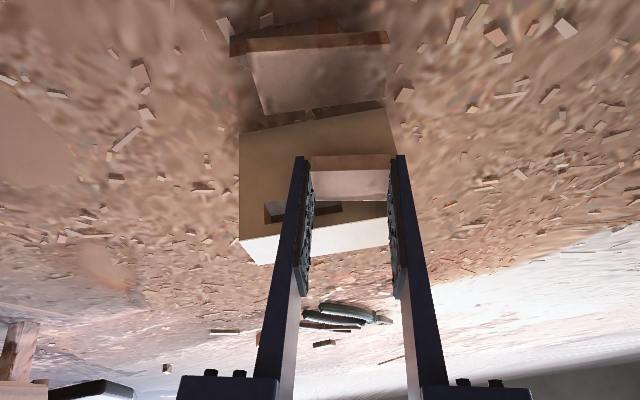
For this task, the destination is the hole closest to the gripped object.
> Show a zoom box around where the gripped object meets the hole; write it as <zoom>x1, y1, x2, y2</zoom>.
<zoom>220, 60, 560, 400</zoom>
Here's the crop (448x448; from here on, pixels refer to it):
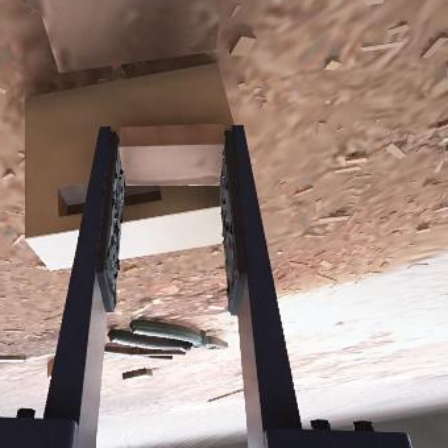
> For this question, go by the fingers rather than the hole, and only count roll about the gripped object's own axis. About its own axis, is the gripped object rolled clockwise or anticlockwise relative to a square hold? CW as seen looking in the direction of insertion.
clockwise
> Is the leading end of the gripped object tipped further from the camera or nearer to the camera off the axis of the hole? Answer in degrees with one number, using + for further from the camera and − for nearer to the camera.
-3.2
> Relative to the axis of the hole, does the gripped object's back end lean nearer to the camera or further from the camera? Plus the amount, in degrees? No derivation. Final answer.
further, 3.2°
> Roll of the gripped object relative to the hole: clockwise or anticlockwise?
clockwise
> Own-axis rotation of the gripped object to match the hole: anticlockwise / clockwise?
anticlockwise
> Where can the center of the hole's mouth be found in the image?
(108, 194)
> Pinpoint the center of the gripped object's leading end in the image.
(172, 177)
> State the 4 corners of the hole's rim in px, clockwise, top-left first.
(57, 188), (157, 171), (162, 200), (58, 217)
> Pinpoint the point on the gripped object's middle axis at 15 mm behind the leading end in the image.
(168, 151)
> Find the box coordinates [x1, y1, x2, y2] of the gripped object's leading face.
[125, 166, 219, 187]
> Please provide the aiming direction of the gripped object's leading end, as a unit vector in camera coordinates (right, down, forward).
[0.15, 0.54, 0.83]
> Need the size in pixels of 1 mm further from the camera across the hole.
2.4
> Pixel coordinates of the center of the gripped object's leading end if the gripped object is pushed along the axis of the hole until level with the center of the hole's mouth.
(173, 184)
